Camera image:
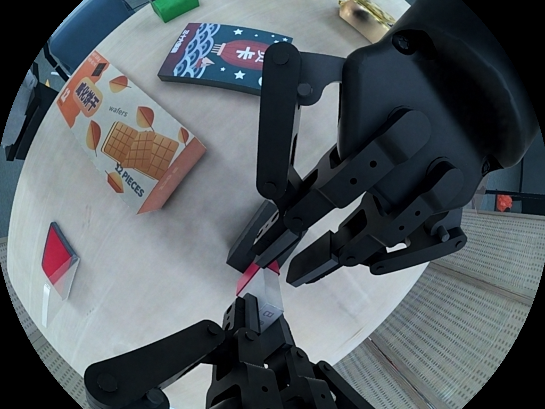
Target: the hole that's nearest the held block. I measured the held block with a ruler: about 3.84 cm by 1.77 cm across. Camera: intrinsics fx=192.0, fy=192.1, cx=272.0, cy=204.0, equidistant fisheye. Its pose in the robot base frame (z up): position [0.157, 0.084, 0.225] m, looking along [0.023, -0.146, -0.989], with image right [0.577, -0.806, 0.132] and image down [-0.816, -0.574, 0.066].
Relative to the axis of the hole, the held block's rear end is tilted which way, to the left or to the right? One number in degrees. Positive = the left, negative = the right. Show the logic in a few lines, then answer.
Leading end at (256, 271)
50 mm back along its center line: (258, 308)
If it were straight, that would be at (261, 301)
The difference has a component of 4.3 px to the left
At about 1.49 px/mm, that's 4.3 / 1.49 = 2.9 mm
Its rear end leans asin(2.9 / 50) = 3° that way, so its leading end points to the right
Answer: 3
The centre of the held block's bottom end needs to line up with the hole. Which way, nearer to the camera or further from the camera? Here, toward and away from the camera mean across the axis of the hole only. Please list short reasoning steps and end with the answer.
Leading end at (256, 271), hole at (268, 243)
Gap along the axis ≈ 5.1 mm
Pushed straight in, it lands at (256, 269)
Its miss has a component of 23.1 px further from the camera
Scale that way ≈ 1.02 px/mm
Offset = 23.1 / 1.02 = 22.6 mm
Answer: Nearer
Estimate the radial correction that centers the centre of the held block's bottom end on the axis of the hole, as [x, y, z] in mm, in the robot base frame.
[27.3, 5.8, 0.0]
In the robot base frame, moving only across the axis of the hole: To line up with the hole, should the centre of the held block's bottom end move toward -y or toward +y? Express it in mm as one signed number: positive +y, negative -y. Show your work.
Move to the right ≈ 16.4 mm, along [0.74, -0.67, 0.00]
Move further from the camera ≈ -22.6 mm, along [-0.67, -0.74, 0.00]
y: 16.4 × -0.67 + -22.6 × -0.74 = 5.7 mm
Answer: 5.7
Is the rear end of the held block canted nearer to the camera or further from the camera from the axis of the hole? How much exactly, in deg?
Further, 6 degrees
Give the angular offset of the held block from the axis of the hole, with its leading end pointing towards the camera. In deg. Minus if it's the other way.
6
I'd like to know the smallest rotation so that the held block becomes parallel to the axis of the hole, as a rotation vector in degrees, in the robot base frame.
[-2, 7, 0]
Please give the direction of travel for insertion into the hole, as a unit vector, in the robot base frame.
[0.00, 0.00, -1.00]
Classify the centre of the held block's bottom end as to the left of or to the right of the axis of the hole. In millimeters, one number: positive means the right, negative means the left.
-16.4
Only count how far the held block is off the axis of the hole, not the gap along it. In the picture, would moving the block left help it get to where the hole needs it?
No
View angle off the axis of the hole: 17 degrees
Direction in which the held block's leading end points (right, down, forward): [-0.10, -0.18, 0.98]
